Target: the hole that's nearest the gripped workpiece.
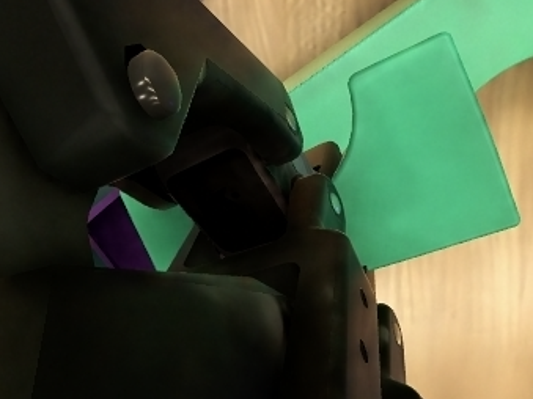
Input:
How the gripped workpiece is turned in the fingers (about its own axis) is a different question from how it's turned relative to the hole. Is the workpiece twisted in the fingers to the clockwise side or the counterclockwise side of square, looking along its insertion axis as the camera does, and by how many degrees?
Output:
the clockwise side, 10 degrees
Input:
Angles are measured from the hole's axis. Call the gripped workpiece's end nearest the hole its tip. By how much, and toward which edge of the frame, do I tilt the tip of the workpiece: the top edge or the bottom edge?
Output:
9° toward the bottom edge
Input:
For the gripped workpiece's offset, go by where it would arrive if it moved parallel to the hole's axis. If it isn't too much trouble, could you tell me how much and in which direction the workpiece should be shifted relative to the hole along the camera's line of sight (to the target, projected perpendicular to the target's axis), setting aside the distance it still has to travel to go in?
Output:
7.6 mm away from the camera
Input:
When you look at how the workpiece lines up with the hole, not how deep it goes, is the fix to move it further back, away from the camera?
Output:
Yes
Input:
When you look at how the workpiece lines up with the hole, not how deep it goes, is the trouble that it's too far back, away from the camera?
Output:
No
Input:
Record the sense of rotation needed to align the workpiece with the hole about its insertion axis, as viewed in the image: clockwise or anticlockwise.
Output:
anticlockwise
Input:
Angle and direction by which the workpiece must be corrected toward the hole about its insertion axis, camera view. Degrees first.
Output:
8° counterclockwise
